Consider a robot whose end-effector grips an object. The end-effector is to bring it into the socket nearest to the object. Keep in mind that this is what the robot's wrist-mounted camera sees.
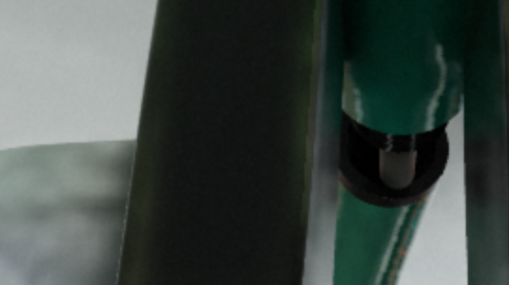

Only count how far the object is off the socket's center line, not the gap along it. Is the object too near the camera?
Yes
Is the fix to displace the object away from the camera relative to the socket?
Yes
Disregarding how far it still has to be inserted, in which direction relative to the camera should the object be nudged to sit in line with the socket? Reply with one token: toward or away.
away
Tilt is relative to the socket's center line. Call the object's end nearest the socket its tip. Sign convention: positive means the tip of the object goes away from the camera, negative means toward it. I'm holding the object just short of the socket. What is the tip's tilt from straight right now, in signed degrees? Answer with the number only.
7
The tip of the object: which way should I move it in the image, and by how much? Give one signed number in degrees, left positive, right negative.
5°
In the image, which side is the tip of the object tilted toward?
Right
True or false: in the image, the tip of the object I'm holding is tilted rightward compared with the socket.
True
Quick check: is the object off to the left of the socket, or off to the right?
It's off to the right.
